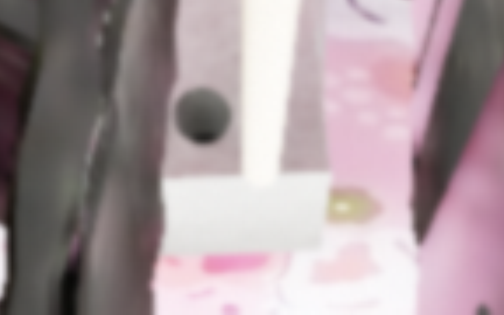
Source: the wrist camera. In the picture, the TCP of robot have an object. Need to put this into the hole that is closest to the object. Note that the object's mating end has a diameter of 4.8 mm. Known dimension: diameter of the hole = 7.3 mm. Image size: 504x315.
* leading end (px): (259,171)
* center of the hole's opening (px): (202,115)
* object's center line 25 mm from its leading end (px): (263,112)
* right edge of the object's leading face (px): (277,171)
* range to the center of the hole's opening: 25.2 cm
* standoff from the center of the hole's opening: 3 mm
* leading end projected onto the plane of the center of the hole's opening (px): (259,177)
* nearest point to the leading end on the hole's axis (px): (201,108)

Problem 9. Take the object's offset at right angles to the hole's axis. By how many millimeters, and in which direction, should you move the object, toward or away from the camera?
8 mm away from the camera

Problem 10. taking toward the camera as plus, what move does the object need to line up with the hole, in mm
-8 mm

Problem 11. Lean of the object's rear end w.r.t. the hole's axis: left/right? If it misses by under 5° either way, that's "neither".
neither

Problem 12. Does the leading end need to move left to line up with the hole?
yes

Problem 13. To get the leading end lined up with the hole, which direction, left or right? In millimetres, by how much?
7 mm left
